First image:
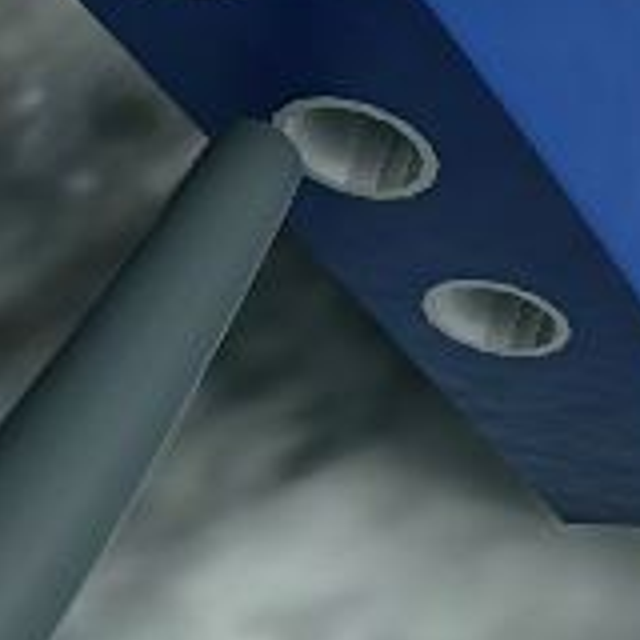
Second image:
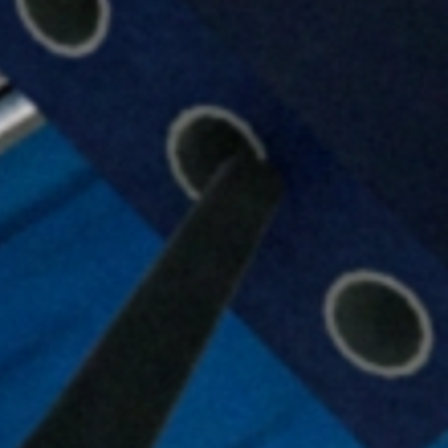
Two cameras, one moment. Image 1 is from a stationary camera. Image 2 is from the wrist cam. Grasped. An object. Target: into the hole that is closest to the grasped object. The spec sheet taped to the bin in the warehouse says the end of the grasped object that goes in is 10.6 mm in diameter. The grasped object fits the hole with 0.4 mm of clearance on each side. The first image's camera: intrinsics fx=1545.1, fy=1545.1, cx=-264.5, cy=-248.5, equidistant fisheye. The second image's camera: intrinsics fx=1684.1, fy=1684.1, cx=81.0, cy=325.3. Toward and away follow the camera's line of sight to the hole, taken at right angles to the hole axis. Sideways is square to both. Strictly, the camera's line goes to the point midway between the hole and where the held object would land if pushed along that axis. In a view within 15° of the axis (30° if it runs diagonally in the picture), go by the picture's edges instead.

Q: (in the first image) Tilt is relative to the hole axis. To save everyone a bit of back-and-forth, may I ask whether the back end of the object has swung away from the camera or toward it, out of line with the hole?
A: Toward
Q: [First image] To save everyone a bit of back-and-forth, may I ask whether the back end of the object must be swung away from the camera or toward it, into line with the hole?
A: Away
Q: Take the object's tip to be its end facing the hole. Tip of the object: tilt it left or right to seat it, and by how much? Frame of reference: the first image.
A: Left by 6°
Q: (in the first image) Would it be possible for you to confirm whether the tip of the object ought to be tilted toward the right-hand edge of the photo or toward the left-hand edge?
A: It ought to be tilted toward the left-hand edge.
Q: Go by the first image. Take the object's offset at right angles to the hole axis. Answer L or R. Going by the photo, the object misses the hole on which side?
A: L
